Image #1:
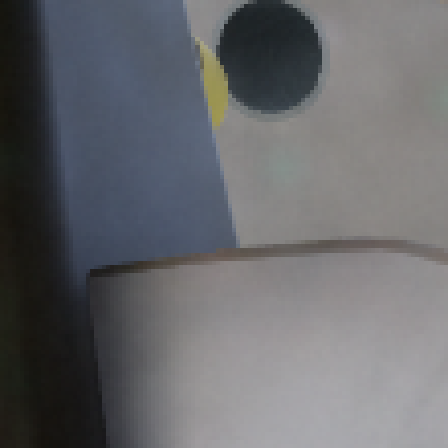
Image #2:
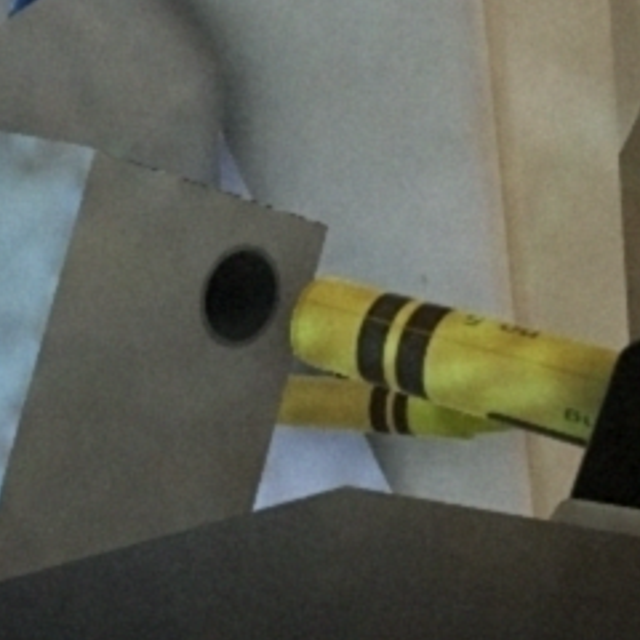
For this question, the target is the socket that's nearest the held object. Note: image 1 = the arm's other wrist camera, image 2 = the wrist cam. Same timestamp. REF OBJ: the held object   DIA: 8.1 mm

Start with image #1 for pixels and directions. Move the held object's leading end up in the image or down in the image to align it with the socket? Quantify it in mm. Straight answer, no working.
4 mm up
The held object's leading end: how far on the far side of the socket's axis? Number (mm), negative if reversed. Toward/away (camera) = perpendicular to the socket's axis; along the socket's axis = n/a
1
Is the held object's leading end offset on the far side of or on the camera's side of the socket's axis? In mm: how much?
1 mm to the far side
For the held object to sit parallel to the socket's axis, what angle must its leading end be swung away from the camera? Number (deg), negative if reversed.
-3.3
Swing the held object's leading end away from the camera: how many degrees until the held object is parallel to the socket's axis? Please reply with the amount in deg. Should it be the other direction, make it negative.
-3.3
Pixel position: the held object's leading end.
[178, 96]
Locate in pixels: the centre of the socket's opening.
[268, 55]
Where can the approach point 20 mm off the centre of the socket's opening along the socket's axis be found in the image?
[171, 32]
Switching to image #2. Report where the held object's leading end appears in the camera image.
[314, 319]
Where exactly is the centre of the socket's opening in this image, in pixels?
[241, 296]
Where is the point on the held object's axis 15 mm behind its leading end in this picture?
[460, 360]
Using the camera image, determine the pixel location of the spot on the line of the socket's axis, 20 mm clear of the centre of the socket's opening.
[384, 336]
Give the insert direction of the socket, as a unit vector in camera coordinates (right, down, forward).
[-0.66, -0.12, 0.74]
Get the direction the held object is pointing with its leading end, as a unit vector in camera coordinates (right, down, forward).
[-0.80, -0.18, 0.57]
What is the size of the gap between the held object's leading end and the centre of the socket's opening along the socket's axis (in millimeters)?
15
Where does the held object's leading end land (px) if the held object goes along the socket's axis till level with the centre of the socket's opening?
[208, 289]
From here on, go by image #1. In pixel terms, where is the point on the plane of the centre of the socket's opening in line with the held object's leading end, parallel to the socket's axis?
[252, 106]
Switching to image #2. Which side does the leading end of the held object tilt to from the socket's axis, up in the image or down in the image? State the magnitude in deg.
0.0 deg
